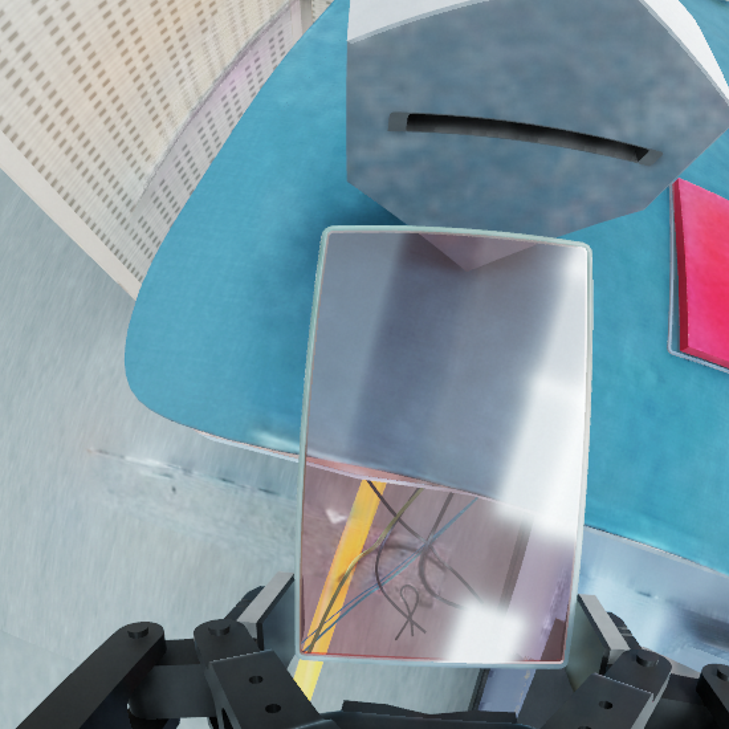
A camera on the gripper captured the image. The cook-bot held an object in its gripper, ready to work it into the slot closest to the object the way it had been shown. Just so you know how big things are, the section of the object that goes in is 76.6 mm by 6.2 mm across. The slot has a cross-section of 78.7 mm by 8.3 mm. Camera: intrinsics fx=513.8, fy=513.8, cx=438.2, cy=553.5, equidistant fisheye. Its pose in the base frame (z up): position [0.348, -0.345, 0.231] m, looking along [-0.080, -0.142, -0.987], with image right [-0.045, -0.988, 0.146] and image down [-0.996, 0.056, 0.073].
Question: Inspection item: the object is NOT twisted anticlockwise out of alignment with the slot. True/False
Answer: False
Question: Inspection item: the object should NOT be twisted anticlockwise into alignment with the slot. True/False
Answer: True
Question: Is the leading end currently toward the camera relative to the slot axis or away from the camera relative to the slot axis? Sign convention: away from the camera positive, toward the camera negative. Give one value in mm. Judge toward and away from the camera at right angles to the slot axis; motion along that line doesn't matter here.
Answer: -4
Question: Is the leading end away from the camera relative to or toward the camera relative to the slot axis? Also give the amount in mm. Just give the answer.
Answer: toward, 4 mm
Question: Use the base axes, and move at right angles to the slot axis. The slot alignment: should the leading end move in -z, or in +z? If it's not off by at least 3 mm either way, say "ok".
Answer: +z
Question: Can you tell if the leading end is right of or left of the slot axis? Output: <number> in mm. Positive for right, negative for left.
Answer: -26
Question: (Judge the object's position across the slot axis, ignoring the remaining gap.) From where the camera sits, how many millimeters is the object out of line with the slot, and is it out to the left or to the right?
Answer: 26 mm, to the left
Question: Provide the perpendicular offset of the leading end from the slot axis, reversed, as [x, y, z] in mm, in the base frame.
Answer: [0.1, -26.1, 3.8]
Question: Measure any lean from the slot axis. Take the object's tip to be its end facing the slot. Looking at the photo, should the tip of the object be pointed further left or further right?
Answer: It should be pointed further left.
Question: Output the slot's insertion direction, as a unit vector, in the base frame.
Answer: [1.00, 0.00, 0.00]
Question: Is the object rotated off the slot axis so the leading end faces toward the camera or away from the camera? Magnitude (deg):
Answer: toward, 6°
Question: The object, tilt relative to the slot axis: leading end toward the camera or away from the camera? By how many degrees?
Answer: toward, 6°
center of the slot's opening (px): [534, 133]
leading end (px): [456, 230]
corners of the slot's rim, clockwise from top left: [408, 113], [650, 149], [639, 162], [405, 130]
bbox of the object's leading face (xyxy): [323, 224, 589, 248]
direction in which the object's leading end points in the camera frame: [0.06, -0.98, -0.19]
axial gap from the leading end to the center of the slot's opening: 39 mm
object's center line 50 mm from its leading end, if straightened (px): [467, 397]
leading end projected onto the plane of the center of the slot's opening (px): [449, 132]
